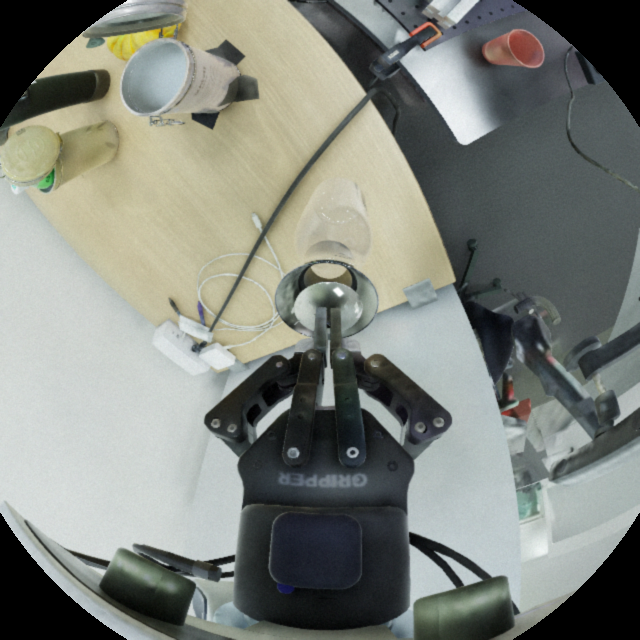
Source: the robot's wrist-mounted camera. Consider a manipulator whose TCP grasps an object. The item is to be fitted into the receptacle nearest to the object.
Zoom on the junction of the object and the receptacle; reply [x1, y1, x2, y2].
[260, 210, 430, 380]
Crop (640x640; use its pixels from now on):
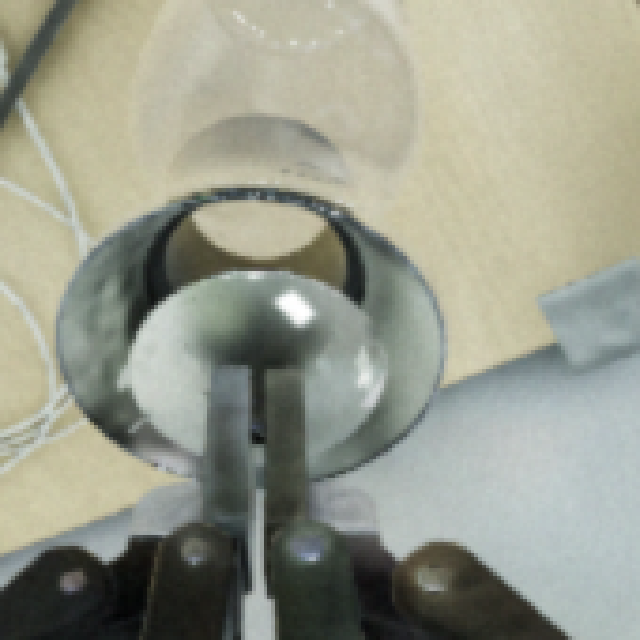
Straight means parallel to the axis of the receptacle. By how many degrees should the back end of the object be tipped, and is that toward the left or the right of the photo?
3.6°, toward the left.
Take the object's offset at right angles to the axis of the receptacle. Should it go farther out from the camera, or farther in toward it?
Farther out from the camera, 4.3 mm.
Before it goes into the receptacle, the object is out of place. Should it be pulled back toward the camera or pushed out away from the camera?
Pushed out
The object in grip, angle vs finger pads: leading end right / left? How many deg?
left, 1.2°
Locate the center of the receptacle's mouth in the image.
(252, 360)
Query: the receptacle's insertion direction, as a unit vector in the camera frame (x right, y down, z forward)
[0.08, -0.71, 0.70]
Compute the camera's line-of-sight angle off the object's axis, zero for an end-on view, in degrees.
40.5°
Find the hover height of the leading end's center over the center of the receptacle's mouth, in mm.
2.3 mm
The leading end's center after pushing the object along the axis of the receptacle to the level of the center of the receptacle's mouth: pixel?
(257, 345)
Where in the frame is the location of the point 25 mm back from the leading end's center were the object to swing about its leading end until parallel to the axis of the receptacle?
(249, 442)
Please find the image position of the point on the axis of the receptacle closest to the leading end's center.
(251, 367)
